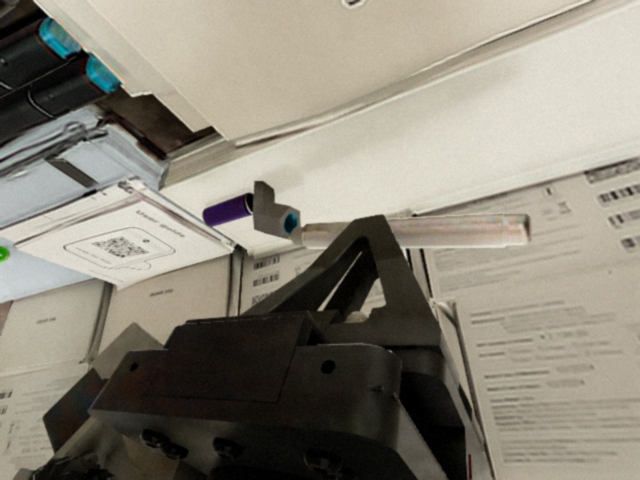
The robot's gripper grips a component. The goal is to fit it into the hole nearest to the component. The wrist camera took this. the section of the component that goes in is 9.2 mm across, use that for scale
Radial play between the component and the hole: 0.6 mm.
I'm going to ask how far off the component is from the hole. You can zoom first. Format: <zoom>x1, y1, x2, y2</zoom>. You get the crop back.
<zoom>260, 180, 360, 280</zoom>
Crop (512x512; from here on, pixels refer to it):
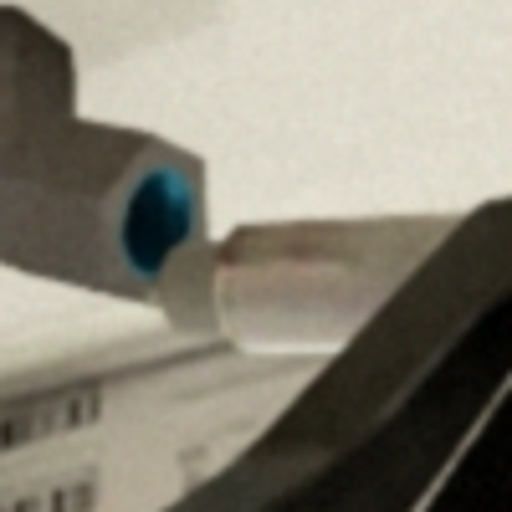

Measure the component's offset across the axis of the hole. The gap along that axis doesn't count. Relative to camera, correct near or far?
Far

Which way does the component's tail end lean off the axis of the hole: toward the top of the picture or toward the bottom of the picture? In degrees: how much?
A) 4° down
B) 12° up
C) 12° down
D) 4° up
B

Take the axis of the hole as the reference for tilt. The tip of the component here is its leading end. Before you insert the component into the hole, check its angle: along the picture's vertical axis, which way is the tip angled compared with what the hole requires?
Down

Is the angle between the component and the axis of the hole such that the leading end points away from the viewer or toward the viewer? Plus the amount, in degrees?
Away, 3°

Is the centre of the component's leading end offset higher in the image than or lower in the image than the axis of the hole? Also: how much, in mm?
Lower, 7 mm

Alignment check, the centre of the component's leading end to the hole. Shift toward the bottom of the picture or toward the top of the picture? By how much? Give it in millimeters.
Up, 7 mm

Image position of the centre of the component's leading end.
(147, 290)

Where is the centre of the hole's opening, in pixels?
(158, 222)

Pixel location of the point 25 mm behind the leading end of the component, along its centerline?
(357, 283)

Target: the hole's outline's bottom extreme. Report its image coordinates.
(145, 273)

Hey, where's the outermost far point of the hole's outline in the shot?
(188, 230)

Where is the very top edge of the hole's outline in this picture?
(170, 171)

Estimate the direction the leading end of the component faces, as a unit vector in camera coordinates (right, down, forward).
[-0.82, 0.02, 0.57]

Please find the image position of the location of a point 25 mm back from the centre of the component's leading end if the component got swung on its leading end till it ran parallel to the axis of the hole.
(354, 343)

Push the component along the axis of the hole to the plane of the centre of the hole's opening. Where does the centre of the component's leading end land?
(128, 285)

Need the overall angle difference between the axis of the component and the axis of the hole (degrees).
13°
